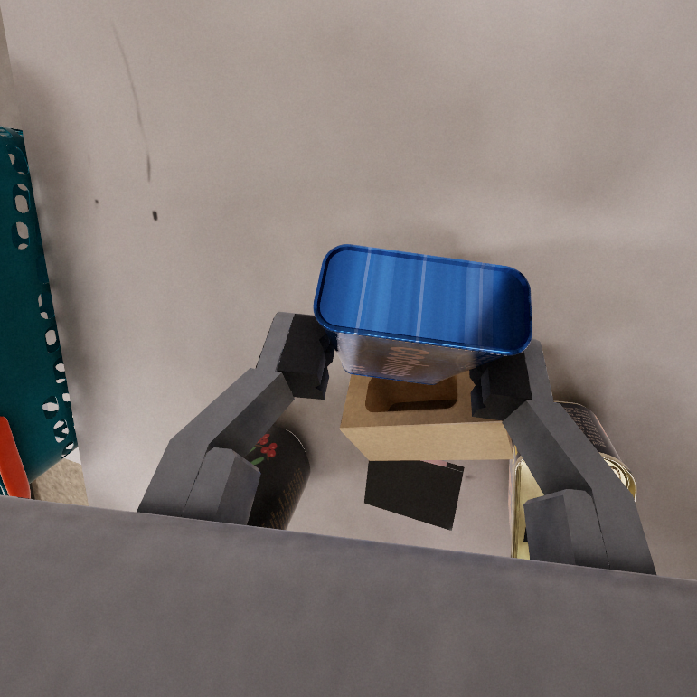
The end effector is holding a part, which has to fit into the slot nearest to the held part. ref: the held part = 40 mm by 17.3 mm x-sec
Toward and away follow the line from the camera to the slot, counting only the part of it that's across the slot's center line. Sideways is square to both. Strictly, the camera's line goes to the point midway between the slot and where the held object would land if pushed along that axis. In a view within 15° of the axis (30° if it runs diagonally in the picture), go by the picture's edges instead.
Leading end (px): [393, 357]

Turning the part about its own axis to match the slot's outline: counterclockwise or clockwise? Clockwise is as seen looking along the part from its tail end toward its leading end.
Counterclockwise

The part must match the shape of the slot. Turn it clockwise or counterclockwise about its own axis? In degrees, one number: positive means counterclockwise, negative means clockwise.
4
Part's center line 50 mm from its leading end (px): [407, 329]
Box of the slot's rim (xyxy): [363, 367, 458, 413]

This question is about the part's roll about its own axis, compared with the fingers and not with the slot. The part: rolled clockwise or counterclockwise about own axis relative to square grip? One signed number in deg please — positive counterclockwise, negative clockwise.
-1

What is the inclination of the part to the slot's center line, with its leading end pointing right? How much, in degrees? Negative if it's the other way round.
-8

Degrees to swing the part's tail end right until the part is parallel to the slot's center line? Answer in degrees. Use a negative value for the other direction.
-8
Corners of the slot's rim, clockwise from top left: [369, 375], [456, 367], [458, 407], [363, 413]

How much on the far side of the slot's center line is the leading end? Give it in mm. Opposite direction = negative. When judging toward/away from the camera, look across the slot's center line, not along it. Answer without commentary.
1.8

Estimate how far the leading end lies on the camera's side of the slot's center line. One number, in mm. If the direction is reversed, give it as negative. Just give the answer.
-1.8

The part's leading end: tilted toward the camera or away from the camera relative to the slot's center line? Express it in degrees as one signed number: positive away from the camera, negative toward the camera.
35

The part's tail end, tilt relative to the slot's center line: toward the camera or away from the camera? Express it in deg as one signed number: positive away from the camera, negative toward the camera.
-35
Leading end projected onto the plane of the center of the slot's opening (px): [409, 386]
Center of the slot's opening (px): [410, 390]
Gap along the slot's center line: 22.1 mm
